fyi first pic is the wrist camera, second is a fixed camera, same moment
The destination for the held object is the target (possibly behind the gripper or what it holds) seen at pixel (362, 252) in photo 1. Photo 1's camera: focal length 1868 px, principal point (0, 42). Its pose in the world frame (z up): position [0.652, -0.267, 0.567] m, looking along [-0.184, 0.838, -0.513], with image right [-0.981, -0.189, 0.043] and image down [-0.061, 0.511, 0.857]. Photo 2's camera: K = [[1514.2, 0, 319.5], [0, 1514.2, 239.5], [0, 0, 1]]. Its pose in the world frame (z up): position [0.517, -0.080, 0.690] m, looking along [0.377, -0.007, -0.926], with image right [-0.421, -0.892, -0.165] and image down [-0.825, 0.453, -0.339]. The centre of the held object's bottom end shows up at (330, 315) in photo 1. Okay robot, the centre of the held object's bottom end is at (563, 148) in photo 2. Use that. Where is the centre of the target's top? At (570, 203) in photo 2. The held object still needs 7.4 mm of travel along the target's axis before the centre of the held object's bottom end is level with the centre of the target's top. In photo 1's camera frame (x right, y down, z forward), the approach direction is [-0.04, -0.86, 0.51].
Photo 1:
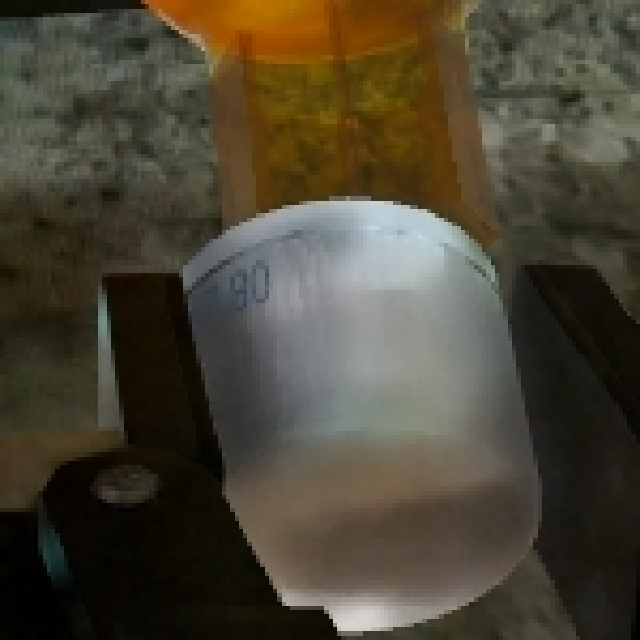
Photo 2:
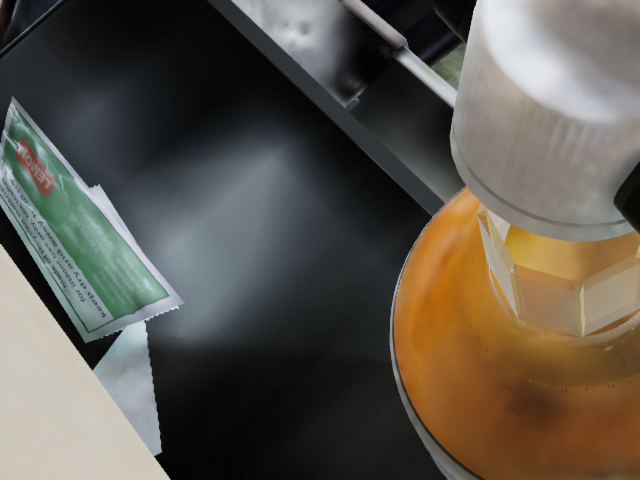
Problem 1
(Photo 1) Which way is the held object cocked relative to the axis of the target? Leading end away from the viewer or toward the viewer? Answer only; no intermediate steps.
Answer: Away
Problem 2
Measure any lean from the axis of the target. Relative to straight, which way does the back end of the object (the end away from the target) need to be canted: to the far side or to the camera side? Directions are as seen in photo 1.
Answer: Far side
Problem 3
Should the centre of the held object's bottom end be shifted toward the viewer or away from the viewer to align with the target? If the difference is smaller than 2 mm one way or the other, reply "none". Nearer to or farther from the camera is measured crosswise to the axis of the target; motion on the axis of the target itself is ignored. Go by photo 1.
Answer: Away
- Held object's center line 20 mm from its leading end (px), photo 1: (357, 496)
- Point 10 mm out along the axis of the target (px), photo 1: (377, 351)
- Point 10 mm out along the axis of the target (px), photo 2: (569, 176)
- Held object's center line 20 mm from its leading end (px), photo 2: (595, 50)
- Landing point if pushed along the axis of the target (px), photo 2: (564, 169)
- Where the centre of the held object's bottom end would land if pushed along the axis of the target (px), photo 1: (320, 242)
